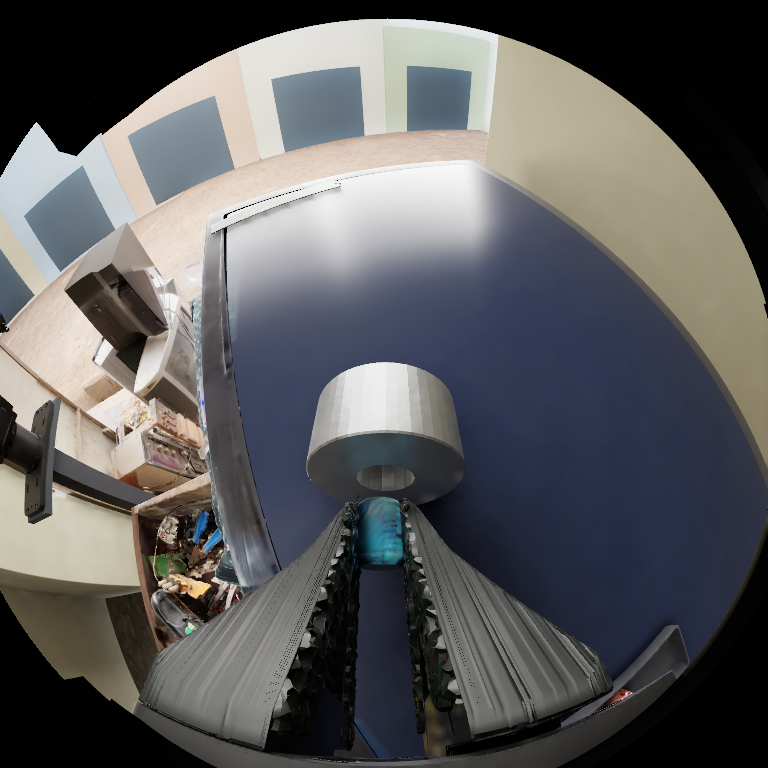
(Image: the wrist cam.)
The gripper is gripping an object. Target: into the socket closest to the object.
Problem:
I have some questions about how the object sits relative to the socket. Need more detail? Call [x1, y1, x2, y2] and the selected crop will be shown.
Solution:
[300, 440, 480, 620]
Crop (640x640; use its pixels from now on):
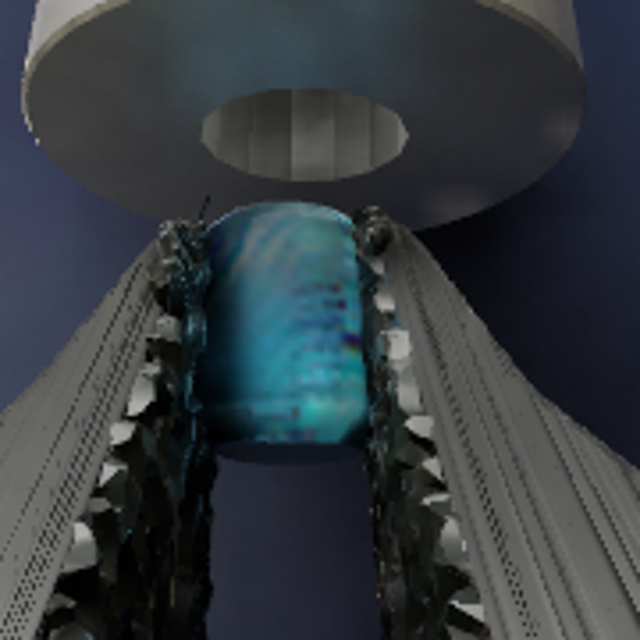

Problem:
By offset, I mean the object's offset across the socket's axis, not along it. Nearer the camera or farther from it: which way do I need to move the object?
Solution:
Farther from it.

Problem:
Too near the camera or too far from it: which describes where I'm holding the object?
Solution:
Too near the camera.

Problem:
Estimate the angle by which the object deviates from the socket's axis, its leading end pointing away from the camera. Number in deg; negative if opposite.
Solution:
1

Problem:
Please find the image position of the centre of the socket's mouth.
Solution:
(304, 138)

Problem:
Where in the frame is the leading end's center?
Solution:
(286, 227)

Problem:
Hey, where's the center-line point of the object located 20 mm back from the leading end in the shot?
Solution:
(284, 431)

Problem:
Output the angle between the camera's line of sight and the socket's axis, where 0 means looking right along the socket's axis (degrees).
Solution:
62 deg

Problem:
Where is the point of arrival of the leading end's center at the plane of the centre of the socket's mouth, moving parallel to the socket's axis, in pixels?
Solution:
(287, 129)

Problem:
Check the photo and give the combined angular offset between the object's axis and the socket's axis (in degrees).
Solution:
1 deg
